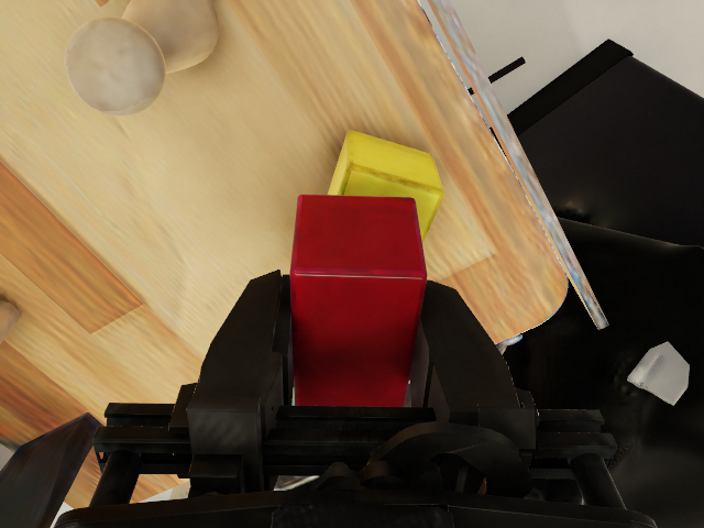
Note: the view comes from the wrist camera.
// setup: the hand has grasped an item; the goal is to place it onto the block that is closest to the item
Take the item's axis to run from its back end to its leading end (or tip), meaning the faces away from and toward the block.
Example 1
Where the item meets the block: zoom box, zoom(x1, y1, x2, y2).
zoom(130, 60, 510, 440)
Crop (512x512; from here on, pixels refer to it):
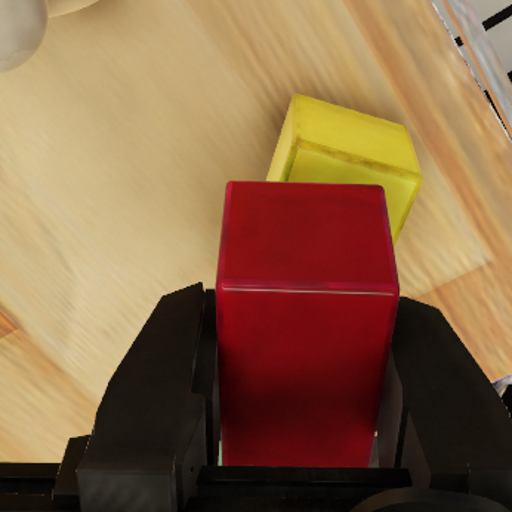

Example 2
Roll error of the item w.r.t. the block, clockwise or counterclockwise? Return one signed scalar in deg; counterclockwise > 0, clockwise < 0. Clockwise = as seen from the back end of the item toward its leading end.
+15

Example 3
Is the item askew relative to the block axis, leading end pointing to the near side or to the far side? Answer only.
Near side

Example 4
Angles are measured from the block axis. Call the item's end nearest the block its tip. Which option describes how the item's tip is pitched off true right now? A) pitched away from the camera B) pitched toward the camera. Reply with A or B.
B

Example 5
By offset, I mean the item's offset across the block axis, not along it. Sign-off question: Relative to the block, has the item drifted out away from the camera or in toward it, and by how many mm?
In toward the camera, 2.8 mm

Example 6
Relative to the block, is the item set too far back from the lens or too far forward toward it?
Too far forward toward the lens, 2.8 mm.

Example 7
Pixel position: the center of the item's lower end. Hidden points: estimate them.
(298, 298)

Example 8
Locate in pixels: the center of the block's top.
(315, 277)

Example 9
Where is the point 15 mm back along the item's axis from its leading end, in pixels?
(299, 350)

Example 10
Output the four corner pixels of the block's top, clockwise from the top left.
(293, 139), (426, 177), (334, 390), (219, 363)

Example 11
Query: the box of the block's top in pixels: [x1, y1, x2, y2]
[219, 139, 426, 390]

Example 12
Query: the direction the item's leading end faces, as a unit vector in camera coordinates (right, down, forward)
[-0.01, -0.66, 0.75]

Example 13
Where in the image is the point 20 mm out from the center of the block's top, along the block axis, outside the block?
(317, 330)

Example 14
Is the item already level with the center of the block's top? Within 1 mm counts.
No

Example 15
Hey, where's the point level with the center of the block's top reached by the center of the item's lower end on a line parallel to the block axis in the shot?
(298, 267)
